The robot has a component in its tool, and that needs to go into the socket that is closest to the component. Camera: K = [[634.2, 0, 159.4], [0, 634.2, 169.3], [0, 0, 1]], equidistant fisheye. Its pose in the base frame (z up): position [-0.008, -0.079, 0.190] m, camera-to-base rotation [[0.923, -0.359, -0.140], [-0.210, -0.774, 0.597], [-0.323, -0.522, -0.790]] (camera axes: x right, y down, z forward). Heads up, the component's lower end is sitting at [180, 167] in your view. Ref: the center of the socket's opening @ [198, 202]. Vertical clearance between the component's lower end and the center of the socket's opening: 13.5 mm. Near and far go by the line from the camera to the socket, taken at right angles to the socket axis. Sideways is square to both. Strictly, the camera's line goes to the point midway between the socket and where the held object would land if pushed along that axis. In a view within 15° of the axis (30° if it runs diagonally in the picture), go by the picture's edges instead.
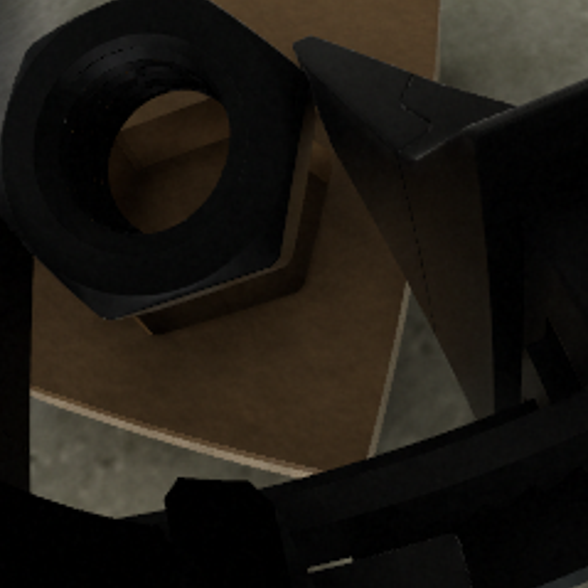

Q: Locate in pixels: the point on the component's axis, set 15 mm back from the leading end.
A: [159, 155]
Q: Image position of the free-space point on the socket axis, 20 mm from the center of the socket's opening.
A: [170, 154]
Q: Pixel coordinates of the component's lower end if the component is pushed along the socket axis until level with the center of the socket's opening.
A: [197, 198]
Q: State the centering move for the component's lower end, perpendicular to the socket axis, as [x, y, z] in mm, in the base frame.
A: [-0.2, -1.1, 0.0]
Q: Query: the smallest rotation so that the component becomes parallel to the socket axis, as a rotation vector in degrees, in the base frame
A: [-23, 5, 0]
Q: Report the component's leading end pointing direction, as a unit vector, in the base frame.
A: [0.08, 0.39, -0.92]
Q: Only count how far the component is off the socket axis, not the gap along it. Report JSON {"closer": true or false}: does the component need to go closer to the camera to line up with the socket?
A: {"closer": true}
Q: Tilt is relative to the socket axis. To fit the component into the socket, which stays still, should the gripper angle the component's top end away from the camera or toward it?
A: Angle the top end 22 degrees away from the camera.
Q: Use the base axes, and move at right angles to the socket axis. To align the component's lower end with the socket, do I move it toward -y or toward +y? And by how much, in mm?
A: 1 mm -y
